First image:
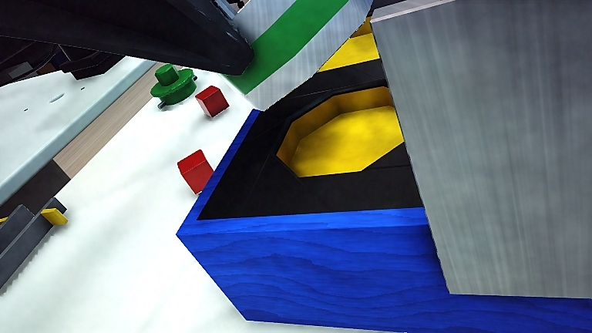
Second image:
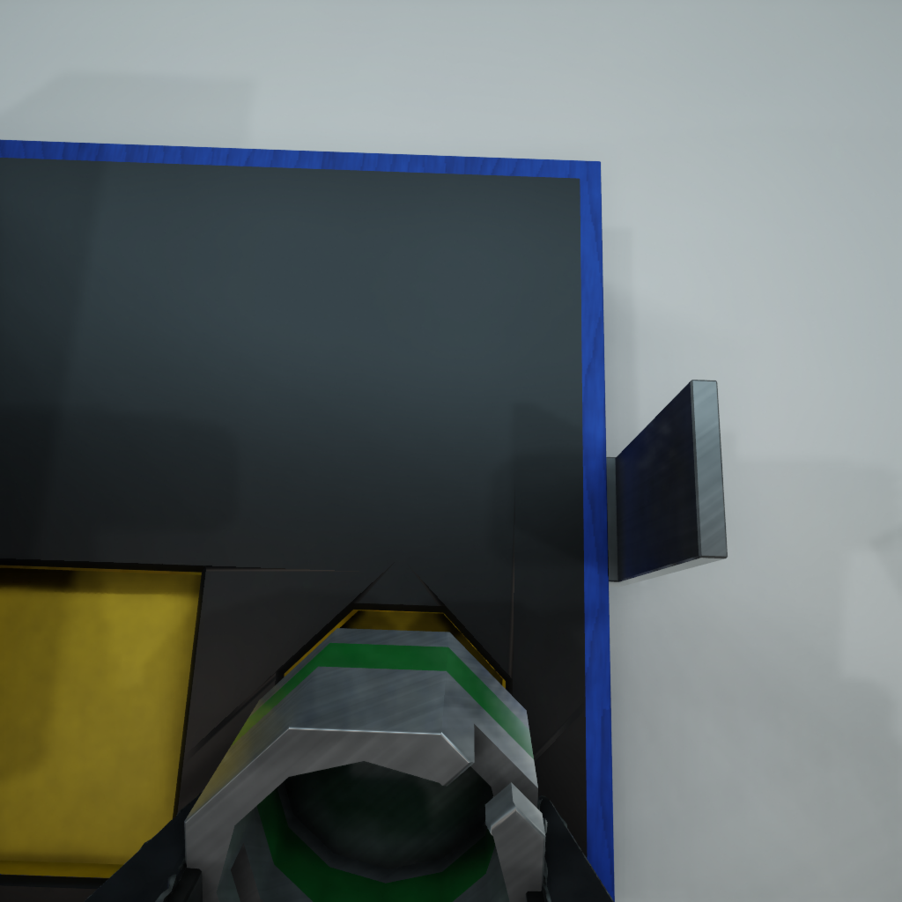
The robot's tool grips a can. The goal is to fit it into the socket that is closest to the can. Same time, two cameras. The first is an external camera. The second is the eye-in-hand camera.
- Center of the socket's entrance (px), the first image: x=343, y=123
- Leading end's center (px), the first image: x=309, y=55
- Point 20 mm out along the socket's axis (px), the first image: x=321, y=66
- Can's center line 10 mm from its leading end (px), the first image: x=284, y=26
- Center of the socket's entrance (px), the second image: x=390, y=727
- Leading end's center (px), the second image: x=391, y=756
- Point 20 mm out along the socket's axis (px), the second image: x=381, y=743
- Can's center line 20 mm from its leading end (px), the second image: x=374, y=841
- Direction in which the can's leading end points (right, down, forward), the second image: [0.03, -0.13, 0.99]
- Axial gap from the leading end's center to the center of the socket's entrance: 25 mm
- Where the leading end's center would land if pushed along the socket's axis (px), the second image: x=400, y=734
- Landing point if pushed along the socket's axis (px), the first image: x=338, y=127

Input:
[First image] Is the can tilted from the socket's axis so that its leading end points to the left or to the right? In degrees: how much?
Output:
Right, 19.3°

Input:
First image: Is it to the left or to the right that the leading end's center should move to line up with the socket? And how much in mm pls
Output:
Right, 2 mm

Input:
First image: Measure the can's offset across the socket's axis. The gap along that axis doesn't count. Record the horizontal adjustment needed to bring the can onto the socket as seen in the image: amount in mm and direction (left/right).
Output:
2 mm right

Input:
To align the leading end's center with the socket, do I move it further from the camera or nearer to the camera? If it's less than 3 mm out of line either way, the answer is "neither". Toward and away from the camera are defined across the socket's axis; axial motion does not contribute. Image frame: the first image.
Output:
neither

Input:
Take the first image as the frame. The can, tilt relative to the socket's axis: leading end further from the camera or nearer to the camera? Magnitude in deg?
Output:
Nearer, 10.5°

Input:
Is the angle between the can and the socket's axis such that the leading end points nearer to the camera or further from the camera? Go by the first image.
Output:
Nearer

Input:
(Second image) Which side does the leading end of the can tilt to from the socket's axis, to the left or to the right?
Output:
Right

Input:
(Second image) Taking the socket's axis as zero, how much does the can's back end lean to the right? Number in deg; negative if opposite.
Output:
-2.2

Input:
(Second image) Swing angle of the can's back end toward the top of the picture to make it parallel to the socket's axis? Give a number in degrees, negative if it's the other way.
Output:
21.8

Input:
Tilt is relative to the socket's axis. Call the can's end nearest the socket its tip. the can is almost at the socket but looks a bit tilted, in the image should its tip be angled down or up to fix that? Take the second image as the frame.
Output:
its tip should be angled down.
